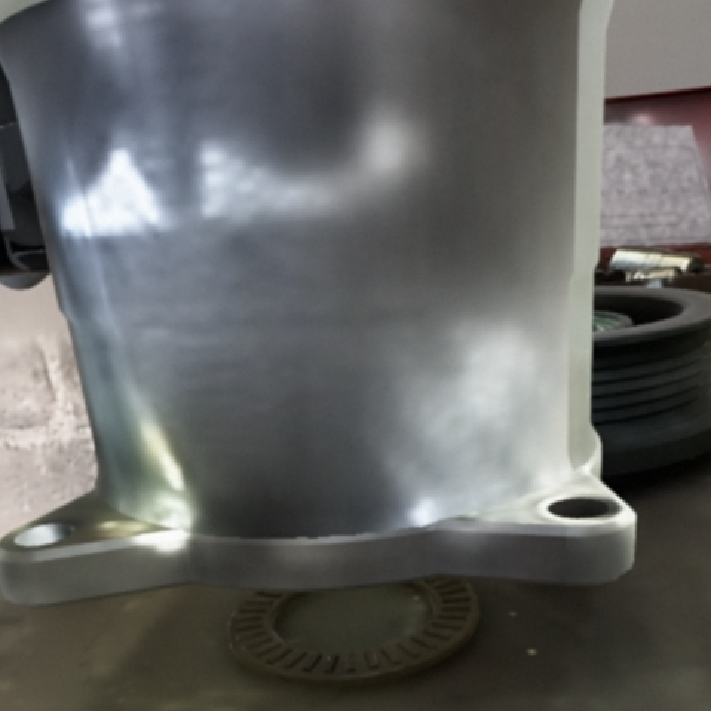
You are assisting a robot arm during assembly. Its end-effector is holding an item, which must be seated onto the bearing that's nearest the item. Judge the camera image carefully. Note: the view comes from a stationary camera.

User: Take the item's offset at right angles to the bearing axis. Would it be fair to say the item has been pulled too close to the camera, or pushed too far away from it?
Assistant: pulled
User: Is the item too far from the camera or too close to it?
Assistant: Too close to the camera, by 1.6 mm.
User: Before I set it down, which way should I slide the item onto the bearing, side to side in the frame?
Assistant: Left
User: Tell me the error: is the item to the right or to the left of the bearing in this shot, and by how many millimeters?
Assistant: To the right, 2.5 millimeters
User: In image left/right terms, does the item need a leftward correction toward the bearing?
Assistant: Yes
